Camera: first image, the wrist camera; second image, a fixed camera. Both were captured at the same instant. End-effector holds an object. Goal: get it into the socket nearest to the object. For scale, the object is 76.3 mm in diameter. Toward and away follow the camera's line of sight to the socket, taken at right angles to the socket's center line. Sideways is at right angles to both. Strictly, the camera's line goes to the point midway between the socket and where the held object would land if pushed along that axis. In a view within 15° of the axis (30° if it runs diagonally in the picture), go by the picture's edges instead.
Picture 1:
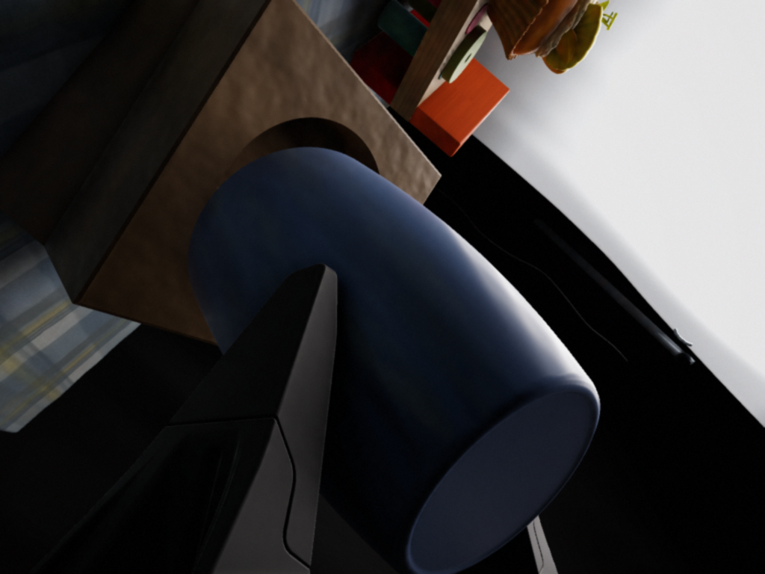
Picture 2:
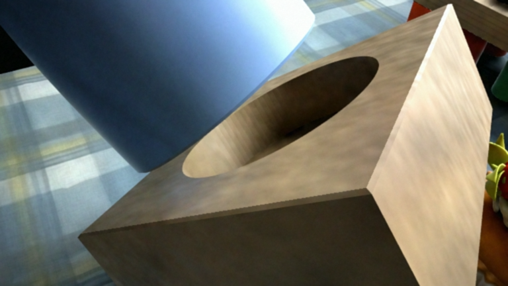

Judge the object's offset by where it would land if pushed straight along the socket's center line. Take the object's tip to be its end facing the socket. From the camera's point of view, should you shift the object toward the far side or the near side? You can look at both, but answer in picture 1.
The far side

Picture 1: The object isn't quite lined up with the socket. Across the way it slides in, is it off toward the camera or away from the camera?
toward

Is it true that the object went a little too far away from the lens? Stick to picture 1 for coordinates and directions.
No

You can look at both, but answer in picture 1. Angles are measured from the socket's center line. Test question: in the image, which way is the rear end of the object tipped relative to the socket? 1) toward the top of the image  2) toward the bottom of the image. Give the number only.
2

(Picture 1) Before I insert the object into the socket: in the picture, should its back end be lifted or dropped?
Lifted

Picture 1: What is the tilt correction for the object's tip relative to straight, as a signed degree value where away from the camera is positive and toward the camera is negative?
-7.7°

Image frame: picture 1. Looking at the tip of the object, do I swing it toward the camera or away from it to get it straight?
Toward

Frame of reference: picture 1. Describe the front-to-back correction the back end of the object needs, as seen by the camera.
Leaning away from the camera

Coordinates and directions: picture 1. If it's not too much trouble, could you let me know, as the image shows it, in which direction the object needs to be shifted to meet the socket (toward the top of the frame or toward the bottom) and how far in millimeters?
Toward the top of the frame, 11.2 mm
